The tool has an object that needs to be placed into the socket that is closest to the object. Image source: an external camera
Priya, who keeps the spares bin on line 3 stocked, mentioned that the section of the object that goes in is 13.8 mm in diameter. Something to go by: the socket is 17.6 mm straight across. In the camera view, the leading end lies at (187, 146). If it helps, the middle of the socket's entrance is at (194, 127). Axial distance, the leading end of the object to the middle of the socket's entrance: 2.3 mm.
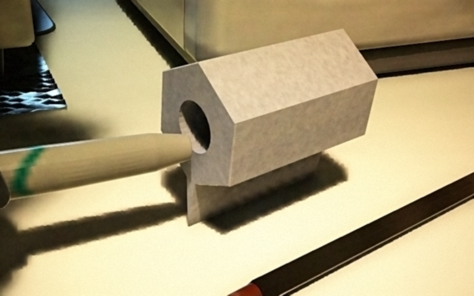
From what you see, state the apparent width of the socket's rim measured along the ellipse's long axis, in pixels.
55 px
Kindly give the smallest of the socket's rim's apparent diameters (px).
28 px
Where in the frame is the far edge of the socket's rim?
(181, 131)
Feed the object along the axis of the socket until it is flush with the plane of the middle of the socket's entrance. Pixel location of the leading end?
(193, 145)
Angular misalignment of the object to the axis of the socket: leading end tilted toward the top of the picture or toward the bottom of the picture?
down
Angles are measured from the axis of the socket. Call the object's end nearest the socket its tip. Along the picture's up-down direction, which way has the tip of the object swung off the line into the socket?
Downward
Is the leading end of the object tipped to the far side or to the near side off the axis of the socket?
near side
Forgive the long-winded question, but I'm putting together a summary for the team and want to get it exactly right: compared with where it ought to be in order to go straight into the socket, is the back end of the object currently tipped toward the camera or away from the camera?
Away
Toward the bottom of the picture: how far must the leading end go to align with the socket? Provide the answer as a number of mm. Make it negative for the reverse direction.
-5
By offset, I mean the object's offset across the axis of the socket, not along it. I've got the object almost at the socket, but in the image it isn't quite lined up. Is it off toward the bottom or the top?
bottom
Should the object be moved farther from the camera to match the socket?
No
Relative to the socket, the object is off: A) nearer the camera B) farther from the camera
B
